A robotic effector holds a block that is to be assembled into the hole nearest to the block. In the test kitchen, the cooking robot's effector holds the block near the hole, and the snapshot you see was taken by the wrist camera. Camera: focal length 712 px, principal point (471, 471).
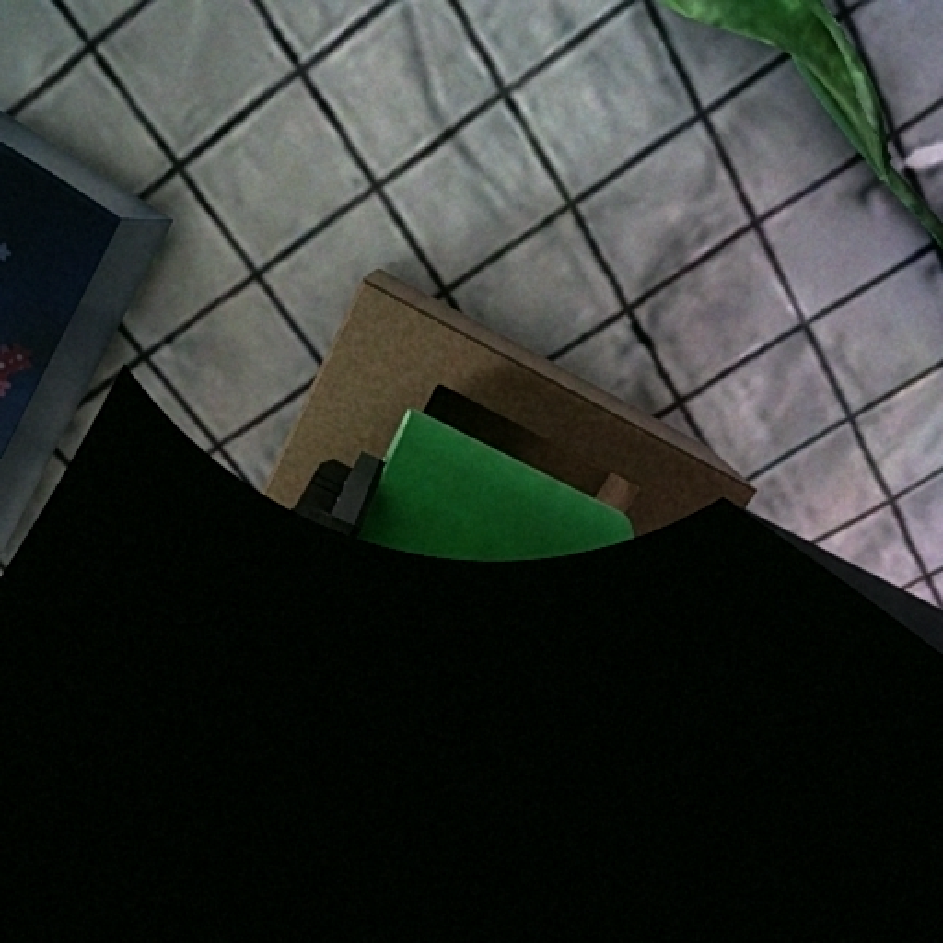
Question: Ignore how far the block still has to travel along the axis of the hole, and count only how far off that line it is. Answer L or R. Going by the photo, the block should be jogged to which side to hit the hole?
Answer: R
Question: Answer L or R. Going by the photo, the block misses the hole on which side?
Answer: L
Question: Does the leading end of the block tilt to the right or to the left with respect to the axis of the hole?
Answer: Left
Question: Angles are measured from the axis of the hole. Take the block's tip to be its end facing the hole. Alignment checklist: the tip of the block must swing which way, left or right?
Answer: right
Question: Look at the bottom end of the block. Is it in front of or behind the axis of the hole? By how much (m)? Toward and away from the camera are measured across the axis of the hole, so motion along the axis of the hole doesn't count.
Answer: 0.0009 m behind
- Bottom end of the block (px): (460, 555)
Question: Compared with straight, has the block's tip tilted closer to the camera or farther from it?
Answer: Farther from the camera.
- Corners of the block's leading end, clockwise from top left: (409, 406), (606, 504), (508, 696), (309, 609)
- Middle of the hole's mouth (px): (486, 532)
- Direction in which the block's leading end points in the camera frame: [-0.12, -0.11, 0.99]
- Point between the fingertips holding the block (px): (479, 546)
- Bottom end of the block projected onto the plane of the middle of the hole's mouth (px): (459, 537)
